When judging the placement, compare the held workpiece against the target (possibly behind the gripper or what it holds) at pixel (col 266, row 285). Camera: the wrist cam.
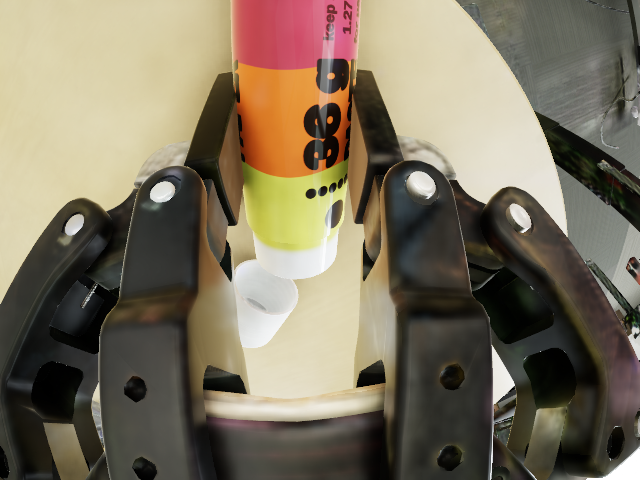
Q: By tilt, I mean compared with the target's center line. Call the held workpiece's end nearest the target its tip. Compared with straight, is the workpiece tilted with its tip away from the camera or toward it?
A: It's tilted with its tip away from the camera.
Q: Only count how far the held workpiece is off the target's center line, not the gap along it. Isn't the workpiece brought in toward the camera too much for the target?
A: Yes
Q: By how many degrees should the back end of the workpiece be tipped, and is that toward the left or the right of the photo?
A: 24°, toward the right.
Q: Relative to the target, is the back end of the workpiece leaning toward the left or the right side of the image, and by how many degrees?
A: Toward the left side, 24 degrees
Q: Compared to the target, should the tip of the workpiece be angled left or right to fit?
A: Left.
